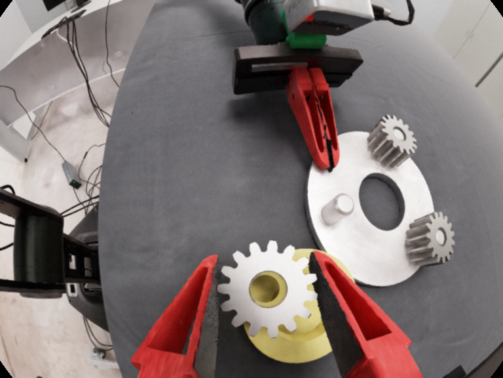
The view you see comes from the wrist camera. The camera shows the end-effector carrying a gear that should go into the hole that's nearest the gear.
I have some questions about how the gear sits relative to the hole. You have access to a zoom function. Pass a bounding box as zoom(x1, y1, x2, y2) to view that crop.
zoom(110, 108, 380, 378)
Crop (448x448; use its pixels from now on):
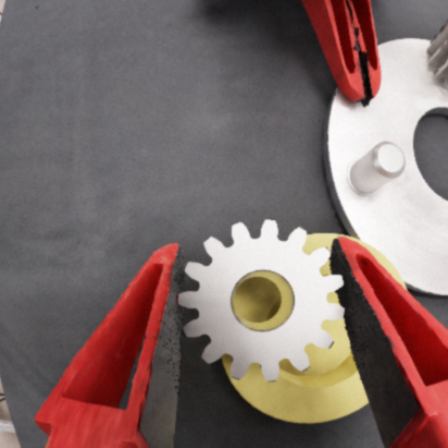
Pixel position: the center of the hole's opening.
x=323, y=332
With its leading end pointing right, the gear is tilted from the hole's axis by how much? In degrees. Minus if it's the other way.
4
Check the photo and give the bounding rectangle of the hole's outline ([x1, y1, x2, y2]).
[263, 275, 377, 387]
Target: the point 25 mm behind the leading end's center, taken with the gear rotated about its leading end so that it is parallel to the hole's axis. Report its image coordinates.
x=269, y=308
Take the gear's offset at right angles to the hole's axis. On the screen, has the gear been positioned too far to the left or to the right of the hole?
It has been positioned too far to the left.
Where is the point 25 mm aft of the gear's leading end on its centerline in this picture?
x=262, y=300
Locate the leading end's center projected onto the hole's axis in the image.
x=333, y=338
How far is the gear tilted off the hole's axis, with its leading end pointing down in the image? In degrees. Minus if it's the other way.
5
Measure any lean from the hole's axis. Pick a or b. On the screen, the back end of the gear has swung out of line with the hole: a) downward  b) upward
b
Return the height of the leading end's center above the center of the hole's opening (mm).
10.9 mm
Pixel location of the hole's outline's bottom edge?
x=323, y=387
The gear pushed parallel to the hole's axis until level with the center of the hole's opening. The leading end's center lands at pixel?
x=254, y=296
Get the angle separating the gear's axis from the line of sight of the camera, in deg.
3°
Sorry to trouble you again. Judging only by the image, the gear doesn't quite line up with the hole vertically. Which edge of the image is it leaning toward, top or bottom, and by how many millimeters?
Top, 14.7 mm
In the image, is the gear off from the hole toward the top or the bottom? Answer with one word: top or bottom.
top
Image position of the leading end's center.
x=257, y=299
